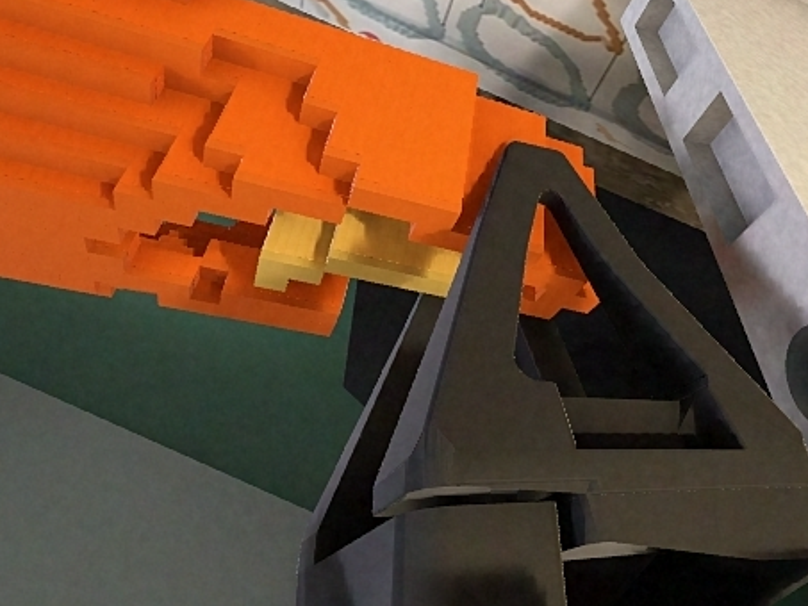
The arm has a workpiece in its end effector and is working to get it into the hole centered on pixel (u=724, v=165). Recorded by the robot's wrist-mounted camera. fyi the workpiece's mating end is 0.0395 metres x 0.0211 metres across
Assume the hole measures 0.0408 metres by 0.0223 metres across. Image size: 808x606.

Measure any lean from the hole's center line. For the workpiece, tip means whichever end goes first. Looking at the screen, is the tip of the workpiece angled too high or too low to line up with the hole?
Too low
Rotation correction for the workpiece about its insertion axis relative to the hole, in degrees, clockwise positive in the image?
-4.5
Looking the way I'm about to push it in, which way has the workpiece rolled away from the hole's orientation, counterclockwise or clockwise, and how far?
Clockwise, 4.5°.
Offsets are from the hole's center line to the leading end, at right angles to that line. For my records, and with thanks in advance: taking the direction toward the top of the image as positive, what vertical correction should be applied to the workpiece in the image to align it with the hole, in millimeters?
+24 mm
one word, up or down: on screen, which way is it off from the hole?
down
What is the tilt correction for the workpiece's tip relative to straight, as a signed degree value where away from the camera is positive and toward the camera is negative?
+4.3°
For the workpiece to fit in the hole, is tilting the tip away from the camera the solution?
Yes
